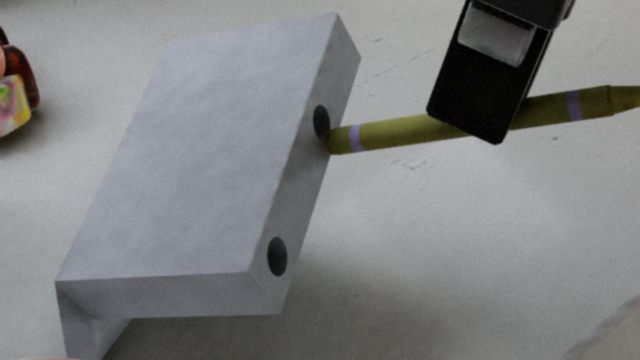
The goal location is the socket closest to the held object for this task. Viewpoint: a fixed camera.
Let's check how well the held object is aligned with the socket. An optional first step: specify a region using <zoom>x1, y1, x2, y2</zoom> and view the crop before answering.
<zoom>300, 80, 430, 210</zoom>
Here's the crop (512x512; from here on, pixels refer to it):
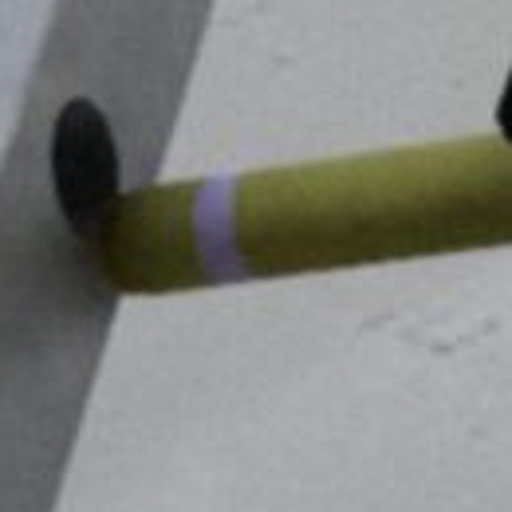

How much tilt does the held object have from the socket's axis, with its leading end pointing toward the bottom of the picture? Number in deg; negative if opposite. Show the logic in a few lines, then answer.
Leading end at [119, 245]
30 mm back along its center line: [498, 188]
If it were straight, that would be at [504, 203]
The difference has a component of 15.1 px toward the top of the picture
At about 14.48 px/mm, that's 15.1 / 14.48 = 1.0 mm
Its back end leans asin(1.0 / 30) = 2° that way, so its leading end points toward the bottom of the picture
=> 2

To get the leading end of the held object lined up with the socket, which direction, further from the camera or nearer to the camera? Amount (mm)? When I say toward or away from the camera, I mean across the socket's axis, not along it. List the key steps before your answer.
Leading end at [119, 245], socket at [85, 168]
Gap along the axis ≈ 0.5 mm
Pushed straight in, it lands at [113, 246]
Its miss has a component of 18.8 px further from the camera
Scale that way ≈ 6.34 px/mm
Offset = 18.8 / 6.34 = 3.0 mm
=> 3.0 mm nearer

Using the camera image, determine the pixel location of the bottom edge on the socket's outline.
[94, 241]

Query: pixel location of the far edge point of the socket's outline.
[118, 165]
